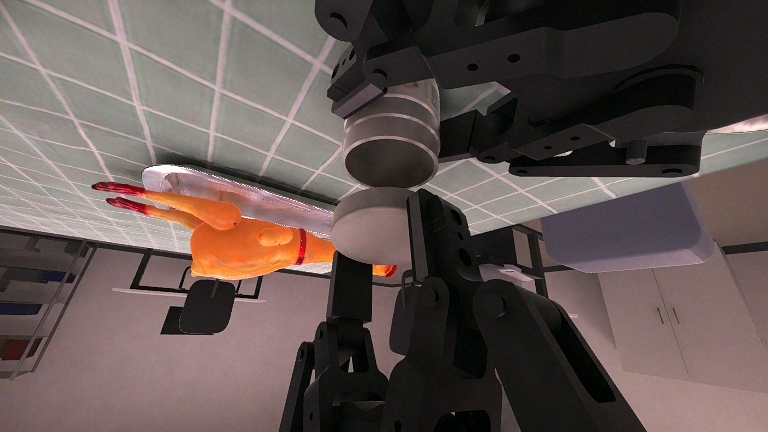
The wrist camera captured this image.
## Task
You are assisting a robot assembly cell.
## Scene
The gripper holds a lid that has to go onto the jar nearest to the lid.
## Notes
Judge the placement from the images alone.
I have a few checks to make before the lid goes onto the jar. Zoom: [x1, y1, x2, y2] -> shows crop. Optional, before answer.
[290, 80, 500, 290]
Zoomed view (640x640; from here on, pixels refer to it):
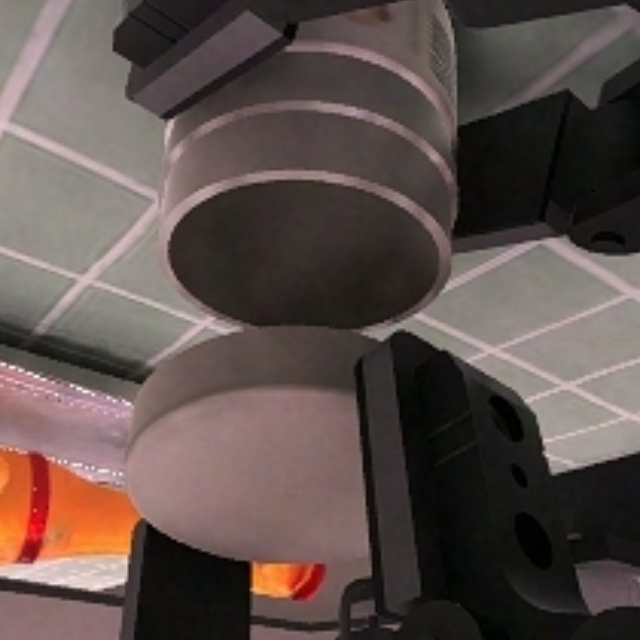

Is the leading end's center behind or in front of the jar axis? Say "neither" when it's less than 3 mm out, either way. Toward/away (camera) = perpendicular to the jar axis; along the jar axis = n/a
Behind

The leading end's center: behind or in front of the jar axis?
Behind

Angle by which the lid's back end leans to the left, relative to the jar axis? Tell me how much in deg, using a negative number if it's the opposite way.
-3

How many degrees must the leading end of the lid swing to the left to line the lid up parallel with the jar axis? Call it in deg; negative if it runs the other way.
-3

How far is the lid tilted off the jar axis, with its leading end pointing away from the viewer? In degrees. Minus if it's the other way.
14
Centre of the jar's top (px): (303, 269)
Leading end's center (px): (293, 434)
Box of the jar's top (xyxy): [155, 171, 451, 337]
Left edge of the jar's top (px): (156, 261)
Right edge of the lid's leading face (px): (452, 437)
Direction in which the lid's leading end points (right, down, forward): [0.01, -0.80, 0.59]
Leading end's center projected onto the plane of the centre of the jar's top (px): (299, 320)
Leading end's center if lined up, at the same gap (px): (295, 394)
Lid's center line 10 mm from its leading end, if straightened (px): (289, 491)
